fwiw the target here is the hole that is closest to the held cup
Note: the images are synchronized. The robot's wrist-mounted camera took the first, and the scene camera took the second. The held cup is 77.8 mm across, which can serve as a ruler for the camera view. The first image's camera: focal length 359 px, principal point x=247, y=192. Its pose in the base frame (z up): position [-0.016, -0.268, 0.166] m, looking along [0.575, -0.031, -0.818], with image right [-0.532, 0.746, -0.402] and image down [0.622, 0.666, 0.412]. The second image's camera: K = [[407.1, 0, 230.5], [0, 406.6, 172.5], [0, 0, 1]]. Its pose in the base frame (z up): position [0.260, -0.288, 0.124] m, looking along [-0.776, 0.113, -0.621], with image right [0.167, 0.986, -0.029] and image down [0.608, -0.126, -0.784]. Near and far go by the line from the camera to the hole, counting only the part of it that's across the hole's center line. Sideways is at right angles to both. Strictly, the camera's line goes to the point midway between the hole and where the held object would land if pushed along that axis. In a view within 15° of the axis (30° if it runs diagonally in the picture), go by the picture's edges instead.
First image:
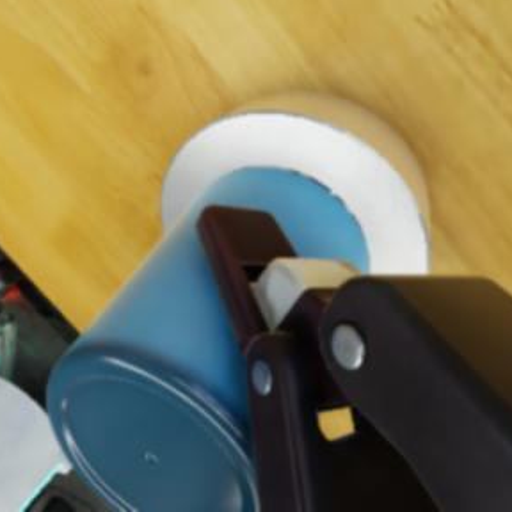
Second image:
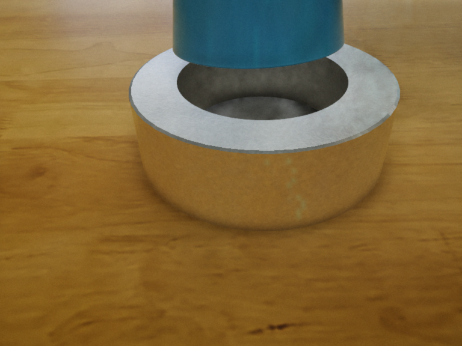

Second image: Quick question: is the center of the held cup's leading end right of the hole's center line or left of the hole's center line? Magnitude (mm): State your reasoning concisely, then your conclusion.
Leading end at x=257, y=42, hole at x=261, y=76
Gap along the axis ≈ 14.5 mm
Pushed straight in, it lands at x=256, y=71
Its miss has a component of 4.6 px left
Scale that way ≈ 2.1 px/mm
Offset = 4.6 / 2.1 = 2.2 mm
Final answer: 2.2 mm left
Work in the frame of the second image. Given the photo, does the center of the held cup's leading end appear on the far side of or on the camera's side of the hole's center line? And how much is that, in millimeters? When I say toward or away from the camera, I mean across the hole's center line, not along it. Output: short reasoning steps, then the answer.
The second image: leading end at x=257, y=42, hole at x=261, y=76
The first image: leading end at x=269, y=259, hole at x=275, y=248
Let g be the gap along the axis, d the offset away from the second image's camera, and s the offset to the right in the second image
s ≈ -2.2 mm
In the second image it looks 15.3 mm out along the axis: 0.91 g + 0.42 d = 15.3
In the first image it looks 4.9 mm out along the axis: 0.64 g - 0.7 d + 0.33 s = 4.9
Solving: g = 14.4 mm, d = 5.2 mm
Final answer: 5.2 mm to the far side
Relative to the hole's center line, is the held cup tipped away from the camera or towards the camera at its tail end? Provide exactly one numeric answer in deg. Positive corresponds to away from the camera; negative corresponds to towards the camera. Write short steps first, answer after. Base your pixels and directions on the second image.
If it were straight, the held cup would be seen about 69° from end-on
It's seen about 75° from end-on
Its tail end leans 75 - 69 = 6° away from the camera, so its leading end points towards the camera
Final answer: +6
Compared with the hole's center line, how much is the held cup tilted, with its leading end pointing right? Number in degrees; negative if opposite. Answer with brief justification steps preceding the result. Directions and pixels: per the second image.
Leading end at x=257, y=42
10 mm back along its center line: x=256, y=19
If it were straight, that would be at x=257, y=20
The difference has a component of 0.8 px left
At about 2.24 px/mm, that's 0.8 / 2.24 = 0.4 mm
Its tail end leans asin(0.4 / 10) = 2° that way, so its leading end points right
Final answer: +2
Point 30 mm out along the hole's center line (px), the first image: x=248, y=291
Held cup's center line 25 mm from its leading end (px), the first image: x=247, y=295
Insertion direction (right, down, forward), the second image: [0.03, 0.78, 0.62]
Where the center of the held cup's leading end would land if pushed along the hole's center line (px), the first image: x=280, y=240
